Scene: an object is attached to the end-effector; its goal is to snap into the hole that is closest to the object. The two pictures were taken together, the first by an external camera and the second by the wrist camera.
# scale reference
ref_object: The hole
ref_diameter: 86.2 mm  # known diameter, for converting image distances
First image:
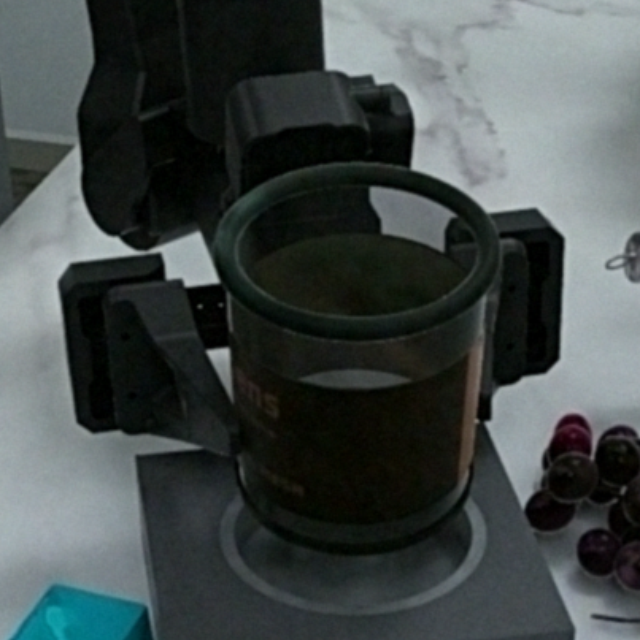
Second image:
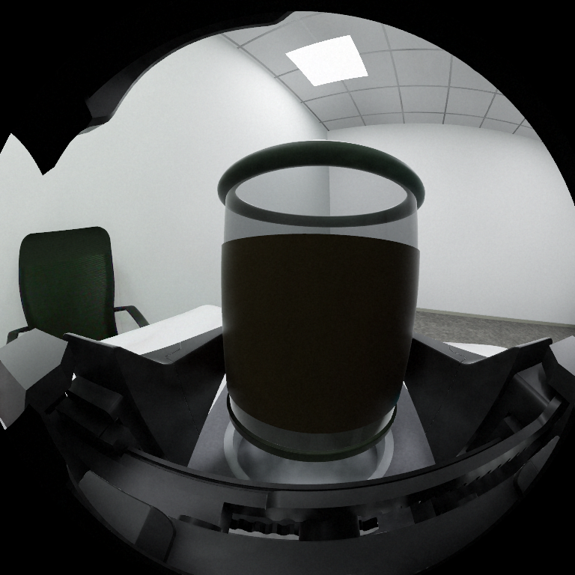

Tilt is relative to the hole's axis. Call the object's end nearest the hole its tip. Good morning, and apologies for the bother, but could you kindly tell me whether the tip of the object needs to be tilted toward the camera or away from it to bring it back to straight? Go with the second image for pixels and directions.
Away

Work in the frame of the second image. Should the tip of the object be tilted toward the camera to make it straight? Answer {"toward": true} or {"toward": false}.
{"toward": false}
